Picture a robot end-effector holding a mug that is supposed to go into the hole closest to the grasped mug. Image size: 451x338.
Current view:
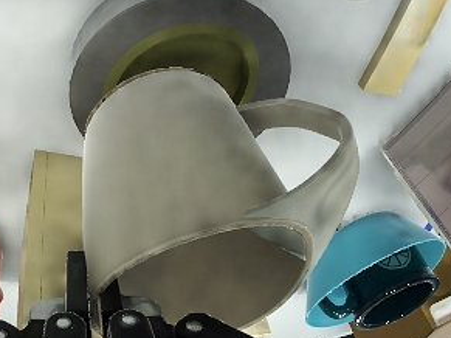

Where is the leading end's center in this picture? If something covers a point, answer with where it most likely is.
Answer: [160, 132]
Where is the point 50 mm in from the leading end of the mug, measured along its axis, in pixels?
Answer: [178, 201]
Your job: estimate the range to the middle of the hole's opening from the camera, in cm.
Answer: 26.3 cm
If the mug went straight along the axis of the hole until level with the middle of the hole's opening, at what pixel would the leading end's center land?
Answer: [152, 99]
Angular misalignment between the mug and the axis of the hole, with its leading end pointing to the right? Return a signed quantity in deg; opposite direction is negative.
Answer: -1.3
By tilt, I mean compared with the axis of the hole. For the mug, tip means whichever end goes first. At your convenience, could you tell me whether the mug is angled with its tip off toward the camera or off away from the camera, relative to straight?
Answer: Away
